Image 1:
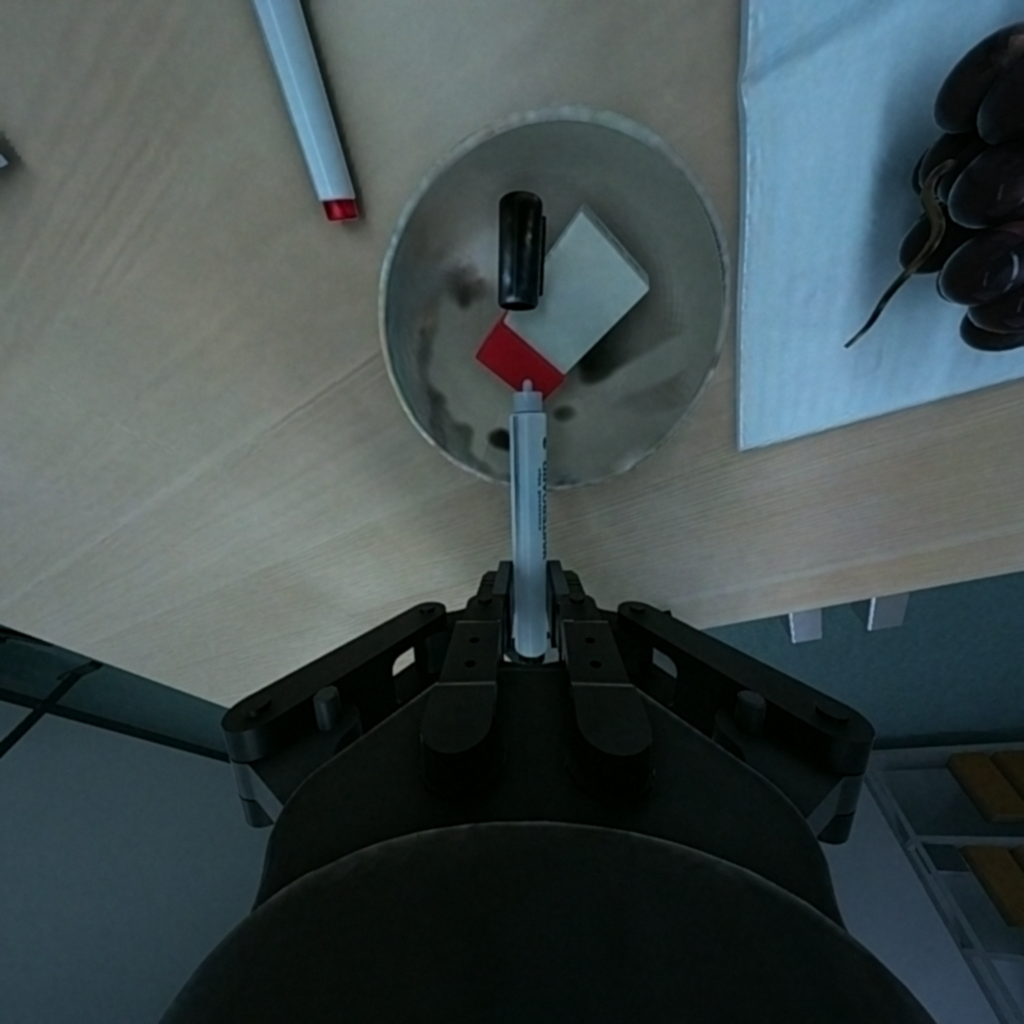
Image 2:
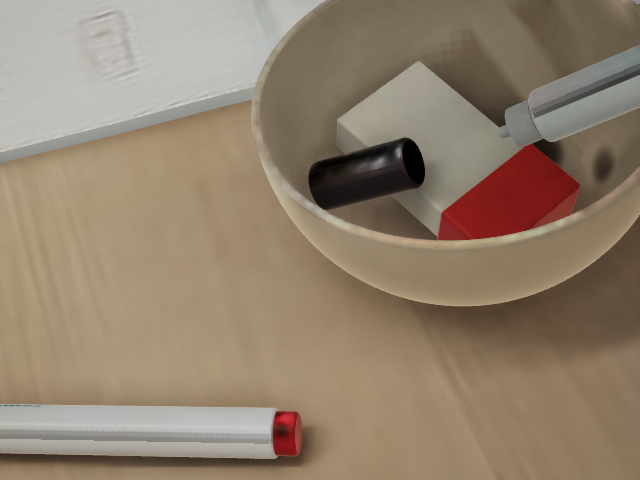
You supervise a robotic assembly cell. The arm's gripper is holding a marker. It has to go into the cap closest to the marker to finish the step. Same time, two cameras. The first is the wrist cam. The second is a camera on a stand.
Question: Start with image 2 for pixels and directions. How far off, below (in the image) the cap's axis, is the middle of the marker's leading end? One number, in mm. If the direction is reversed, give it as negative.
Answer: -1.4

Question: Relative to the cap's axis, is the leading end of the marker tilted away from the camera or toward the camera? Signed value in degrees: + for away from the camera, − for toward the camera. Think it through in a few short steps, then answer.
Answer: Leading end at [498, 134]
30 mm back along its center line: [597, 93]
If it were straight, that would be at [603, 106]
The difference has a component of 1.1 px toward the camera
At about 1.07 px/mm, that's 1.1 / 1.07 = 1.0 mm
Its back end leans asin(1.0 / 30) = 2° that way, so its leading end points away from the camera
Final answer: 2

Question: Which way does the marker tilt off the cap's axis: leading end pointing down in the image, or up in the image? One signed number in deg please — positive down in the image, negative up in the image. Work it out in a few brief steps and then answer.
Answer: Leading end at [498, 134]
30 mm back along its center line: [597, 93]
If it were straight, that would be at [603, 106]
The difference has a component of 14.0 px up in the image
At about 3.81 px/mm, that's 14.0 / 3.81 = 3.7 mm
Its back end leans asin(3.7 / 30) = 7° that way, so its leading end points down in the image
Final answer: 7

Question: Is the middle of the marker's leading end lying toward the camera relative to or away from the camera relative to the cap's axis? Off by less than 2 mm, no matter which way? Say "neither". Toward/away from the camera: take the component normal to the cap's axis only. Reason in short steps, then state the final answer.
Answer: Image 2: leading end at [498, 134], cap at [413, 162]
Image 1: leading end at [527, 379], cap at [518, 306]
Let g be the gap along the axis, d the offset away from image 2's camera, and s the offset downward in image 2
s ≈ -1.4 mm
In image 2 it looks 24.4 mm out along the axis: 0.91 g + 0.41 d = 24.4
In image 1 it looks 4.4 mm across the axis (right is positive): 0.79 d - 0.61 s = 4.4
Solving: g = 24.8 mm, d = 4.5 mm
Final answer: away

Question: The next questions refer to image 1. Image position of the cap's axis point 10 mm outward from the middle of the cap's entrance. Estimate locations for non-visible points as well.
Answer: [517, 337]

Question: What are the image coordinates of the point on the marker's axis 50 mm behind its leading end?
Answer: [529, 503]

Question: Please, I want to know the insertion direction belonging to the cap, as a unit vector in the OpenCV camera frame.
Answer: [0.02, -0.94, -0.33]

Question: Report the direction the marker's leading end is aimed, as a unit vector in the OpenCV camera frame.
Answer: [-0.02, -0.98, -0.22]

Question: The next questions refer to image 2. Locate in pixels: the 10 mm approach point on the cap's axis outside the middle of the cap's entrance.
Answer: [445, 153]

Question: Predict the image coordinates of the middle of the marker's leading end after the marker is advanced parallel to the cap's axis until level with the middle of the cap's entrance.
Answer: [419, 155]

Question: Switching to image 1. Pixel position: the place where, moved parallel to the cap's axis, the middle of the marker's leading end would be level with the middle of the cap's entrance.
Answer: [529, 308]

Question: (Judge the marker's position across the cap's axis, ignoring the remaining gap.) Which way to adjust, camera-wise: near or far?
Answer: Near.

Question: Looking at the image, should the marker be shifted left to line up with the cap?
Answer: Yes

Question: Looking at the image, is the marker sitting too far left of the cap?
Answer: No
